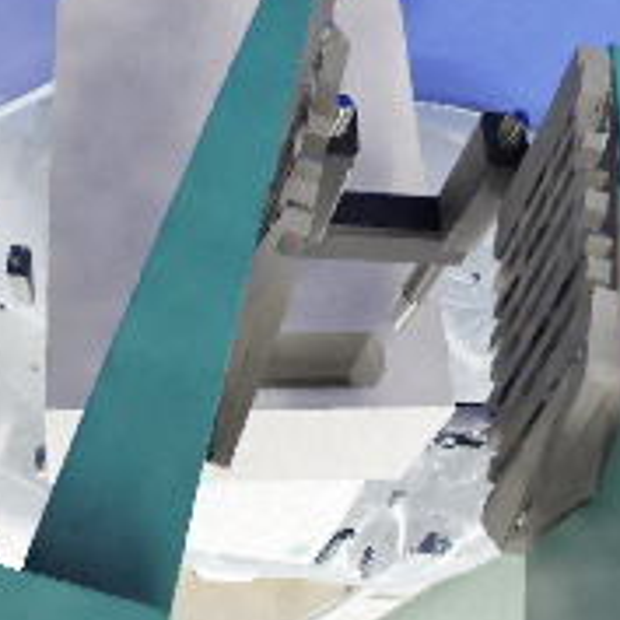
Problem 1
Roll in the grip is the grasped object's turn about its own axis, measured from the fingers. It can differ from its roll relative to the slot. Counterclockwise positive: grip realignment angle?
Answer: -14.2°
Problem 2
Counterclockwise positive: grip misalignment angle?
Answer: +14.2°
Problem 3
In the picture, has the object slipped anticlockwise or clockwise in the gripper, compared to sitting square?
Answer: anticlockwise
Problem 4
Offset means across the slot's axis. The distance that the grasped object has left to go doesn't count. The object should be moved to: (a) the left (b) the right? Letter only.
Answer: a
